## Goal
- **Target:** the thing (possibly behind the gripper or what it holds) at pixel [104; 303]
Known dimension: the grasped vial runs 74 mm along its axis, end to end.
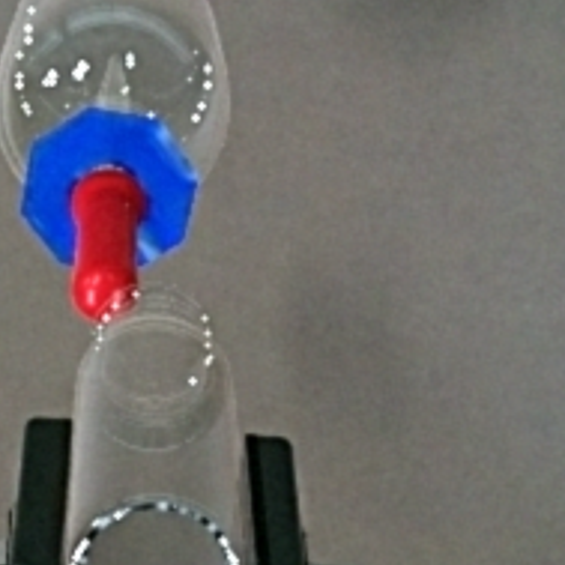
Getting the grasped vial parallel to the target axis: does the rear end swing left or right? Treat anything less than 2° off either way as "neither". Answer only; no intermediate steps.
neither

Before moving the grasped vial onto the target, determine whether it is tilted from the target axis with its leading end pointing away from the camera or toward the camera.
Away

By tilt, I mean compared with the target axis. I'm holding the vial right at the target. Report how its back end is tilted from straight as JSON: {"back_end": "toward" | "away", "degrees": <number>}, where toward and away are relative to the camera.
{"back_end": "toward", "degrees": 4}

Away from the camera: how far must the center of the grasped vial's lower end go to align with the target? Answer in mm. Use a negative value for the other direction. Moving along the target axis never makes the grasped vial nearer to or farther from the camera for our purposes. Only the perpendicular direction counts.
-4

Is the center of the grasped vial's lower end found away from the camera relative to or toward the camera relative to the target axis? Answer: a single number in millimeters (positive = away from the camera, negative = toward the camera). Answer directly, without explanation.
4
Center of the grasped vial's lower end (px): [153, 338]
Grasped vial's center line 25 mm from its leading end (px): [154, 405]
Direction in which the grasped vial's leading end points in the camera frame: [0.02, -0.48, 0.88]
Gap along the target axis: 6 mm
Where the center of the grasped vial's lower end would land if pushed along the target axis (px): [153, 320]
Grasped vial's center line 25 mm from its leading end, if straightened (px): [155, 415]
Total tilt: 4°
